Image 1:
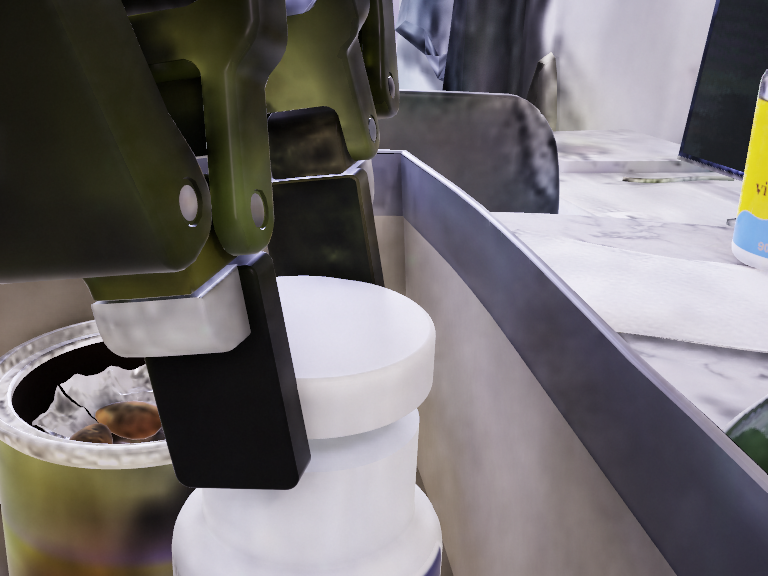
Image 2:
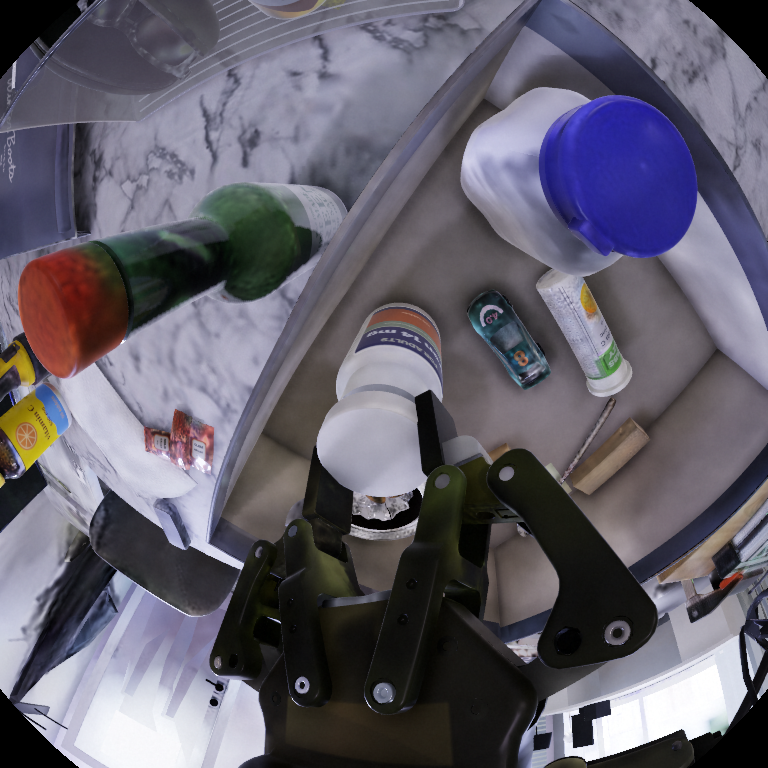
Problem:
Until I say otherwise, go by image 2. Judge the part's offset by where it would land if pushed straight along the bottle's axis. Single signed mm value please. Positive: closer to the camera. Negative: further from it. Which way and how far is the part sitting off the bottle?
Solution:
-1.7
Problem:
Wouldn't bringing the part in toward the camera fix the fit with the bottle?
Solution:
Yes
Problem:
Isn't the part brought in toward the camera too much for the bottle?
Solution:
No
